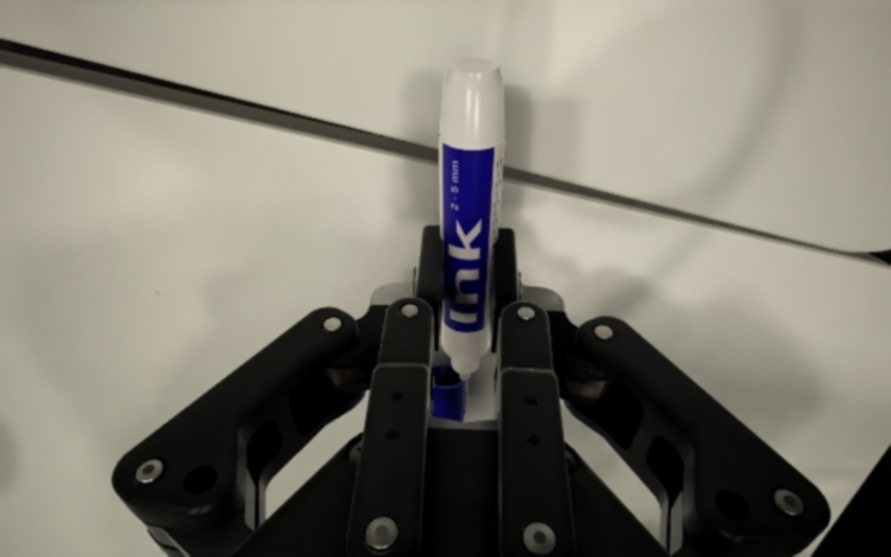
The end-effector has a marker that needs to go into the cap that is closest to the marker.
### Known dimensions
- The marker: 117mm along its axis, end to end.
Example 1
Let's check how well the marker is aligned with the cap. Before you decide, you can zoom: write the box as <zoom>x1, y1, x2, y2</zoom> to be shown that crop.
<zoom>350, 240, 570, 460</zoom>
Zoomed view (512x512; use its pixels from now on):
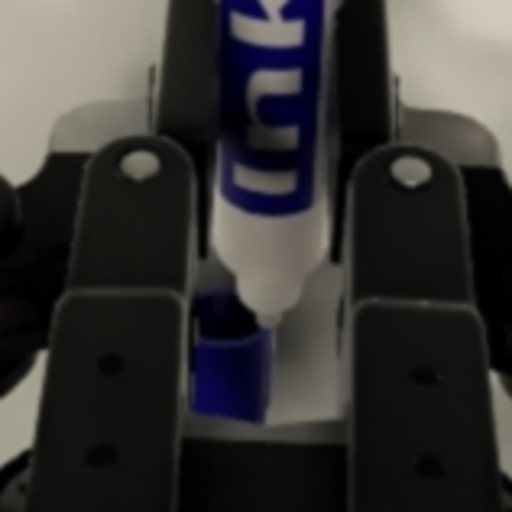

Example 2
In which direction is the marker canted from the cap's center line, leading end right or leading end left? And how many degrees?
0°

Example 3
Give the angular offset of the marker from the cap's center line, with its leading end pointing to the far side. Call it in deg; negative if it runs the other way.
16

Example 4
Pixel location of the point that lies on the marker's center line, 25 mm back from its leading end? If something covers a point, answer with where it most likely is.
[271, 211]

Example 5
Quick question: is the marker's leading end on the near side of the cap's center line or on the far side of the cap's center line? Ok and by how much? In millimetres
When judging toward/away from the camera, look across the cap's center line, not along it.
11.6 mm to the near side

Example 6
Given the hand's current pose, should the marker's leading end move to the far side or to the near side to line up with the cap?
Far side

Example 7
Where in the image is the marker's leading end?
[268, 319]

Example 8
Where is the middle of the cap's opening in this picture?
[223, 316]

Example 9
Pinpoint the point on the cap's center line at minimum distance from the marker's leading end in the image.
[224, 280]

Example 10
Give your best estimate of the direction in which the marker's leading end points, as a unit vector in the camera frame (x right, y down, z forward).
[0.00, 0.78, 0.63]

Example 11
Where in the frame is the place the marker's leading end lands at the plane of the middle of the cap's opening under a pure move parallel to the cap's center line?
[266, 357]

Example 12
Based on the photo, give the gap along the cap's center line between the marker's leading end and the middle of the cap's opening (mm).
7.5
